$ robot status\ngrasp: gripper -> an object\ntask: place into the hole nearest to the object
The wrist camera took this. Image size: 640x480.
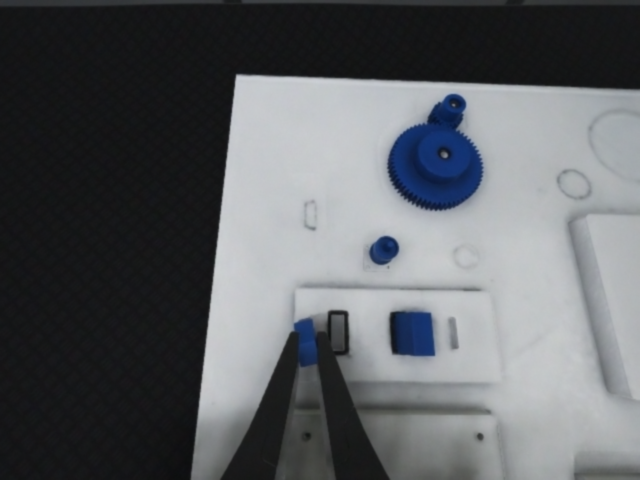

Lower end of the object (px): (308, 335)
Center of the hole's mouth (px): (337, 332)
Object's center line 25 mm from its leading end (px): (307, 352)
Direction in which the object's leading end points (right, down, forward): [-0.03, 0.04, 1.00]
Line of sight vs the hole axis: 6 degrees
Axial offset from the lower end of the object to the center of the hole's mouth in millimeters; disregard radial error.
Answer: Can't tell exactly when looking along the axis: roughly 0 to 15 mm. A look from the side would settle it.
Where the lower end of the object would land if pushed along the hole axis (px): (308, 334)
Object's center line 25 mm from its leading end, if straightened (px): (308, 338)
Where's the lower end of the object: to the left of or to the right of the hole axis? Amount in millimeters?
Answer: Left, 16 mm
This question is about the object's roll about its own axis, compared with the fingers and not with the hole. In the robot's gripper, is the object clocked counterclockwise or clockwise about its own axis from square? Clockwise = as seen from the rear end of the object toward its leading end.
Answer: Counterclockwise
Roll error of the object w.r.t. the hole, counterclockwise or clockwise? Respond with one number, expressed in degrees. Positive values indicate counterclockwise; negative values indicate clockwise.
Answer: +15
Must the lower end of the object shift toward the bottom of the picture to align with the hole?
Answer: No
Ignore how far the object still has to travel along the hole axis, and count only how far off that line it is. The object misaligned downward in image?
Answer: Yes
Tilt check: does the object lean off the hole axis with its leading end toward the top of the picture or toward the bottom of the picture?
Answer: Up
